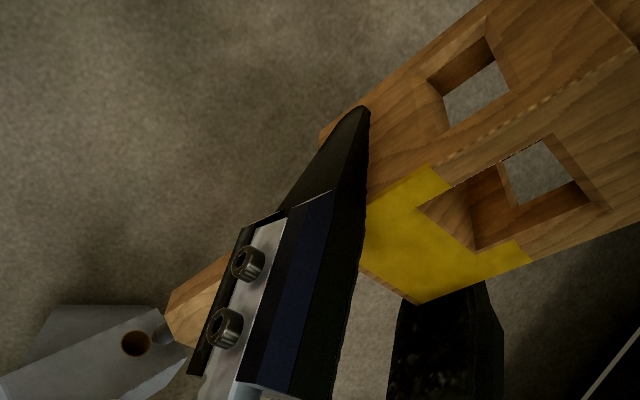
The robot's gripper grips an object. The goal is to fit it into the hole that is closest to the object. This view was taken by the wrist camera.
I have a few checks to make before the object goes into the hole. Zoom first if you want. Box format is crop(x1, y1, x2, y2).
crop(100, 280, 210, 390)
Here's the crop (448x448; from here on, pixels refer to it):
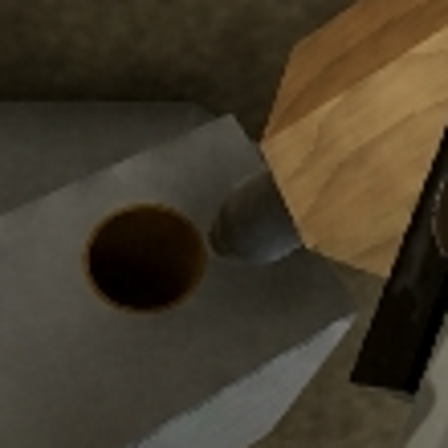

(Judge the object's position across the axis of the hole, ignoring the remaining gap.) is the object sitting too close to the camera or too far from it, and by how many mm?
too far from the camera, 4 mm

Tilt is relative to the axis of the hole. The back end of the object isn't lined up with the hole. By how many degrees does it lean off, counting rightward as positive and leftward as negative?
+14°

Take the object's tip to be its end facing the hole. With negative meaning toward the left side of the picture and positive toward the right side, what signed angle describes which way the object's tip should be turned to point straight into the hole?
+14°

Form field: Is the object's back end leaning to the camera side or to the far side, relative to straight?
The back end leans 7° to the camera side.
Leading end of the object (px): (229, 237)
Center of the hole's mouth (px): (145, 257)
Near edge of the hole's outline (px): (117, 302)
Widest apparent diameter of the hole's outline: 113 px
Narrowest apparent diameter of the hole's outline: 99 px
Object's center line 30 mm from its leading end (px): (388, 144)
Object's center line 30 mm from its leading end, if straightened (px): (335, 69)
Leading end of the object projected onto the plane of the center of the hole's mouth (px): (221, 249)
